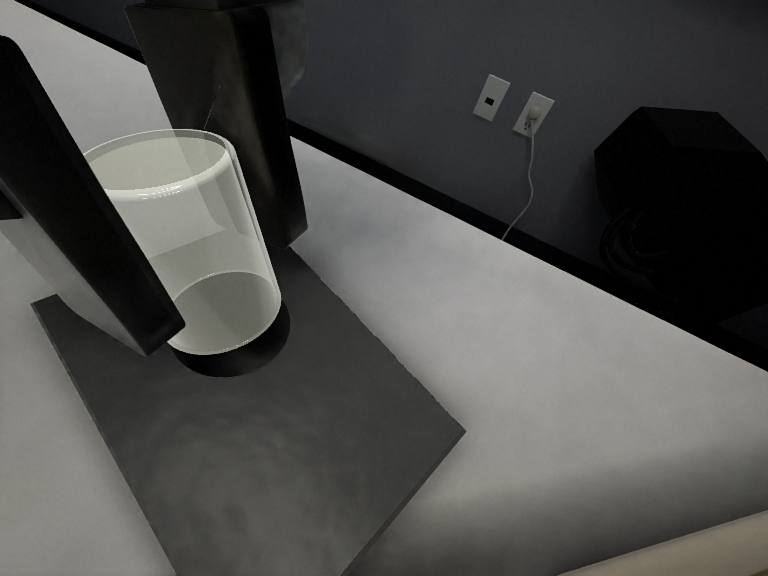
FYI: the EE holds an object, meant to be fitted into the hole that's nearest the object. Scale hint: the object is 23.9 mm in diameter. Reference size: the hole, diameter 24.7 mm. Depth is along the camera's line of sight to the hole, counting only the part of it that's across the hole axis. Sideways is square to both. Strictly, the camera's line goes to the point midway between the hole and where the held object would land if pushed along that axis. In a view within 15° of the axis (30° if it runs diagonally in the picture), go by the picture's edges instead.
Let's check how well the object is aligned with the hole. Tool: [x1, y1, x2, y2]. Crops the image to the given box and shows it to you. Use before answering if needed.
[70, 110, 390, 430]
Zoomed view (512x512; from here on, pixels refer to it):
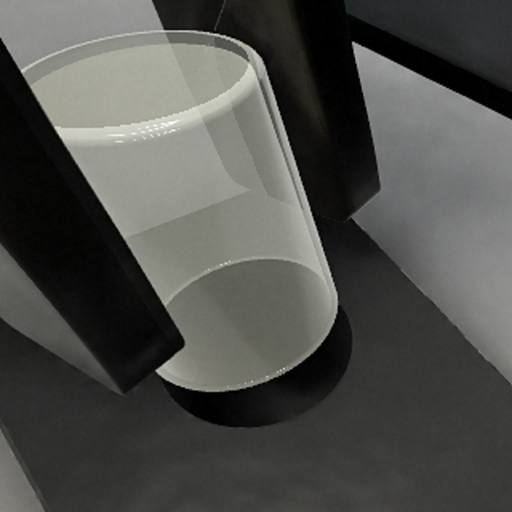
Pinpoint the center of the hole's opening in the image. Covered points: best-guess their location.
(260, 342)
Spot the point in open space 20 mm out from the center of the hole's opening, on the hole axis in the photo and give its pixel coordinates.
(240, 250)
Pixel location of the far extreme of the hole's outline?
(244, 273)
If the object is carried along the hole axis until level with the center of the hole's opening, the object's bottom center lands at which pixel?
(249, 335)
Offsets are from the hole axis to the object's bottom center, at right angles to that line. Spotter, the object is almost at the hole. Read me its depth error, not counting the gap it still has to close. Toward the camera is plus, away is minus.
-1.6 mm
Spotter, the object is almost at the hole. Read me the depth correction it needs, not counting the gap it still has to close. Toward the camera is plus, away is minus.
+1.6 mm
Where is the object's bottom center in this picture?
(245, 316)
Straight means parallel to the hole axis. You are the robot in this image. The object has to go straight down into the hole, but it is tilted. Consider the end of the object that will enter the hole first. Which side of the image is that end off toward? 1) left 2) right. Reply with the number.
2
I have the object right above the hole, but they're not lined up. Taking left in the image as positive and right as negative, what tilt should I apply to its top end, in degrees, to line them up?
-7.7°
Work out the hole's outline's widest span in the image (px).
196 px
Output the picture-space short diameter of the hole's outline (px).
153 px
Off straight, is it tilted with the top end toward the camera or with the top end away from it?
Top away
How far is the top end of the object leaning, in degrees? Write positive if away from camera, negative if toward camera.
+11.5°
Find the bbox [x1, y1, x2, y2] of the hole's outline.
[158, 272, 352, 427]
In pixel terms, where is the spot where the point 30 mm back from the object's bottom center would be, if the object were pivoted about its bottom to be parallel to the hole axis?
(203, 135)
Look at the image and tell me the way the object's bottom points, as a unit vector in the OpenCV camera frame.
[-0.03, 0.70, 0.71]
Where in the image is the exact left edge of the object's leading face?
(145, 346)
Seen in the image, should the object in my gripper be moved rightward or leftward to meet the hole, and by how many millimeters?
Rightward, 1.1 mm
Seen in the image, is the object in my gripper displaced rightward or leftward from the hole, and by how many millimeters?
Leftward, 1.1 mm
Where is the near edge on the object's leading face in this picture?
(257, 386)
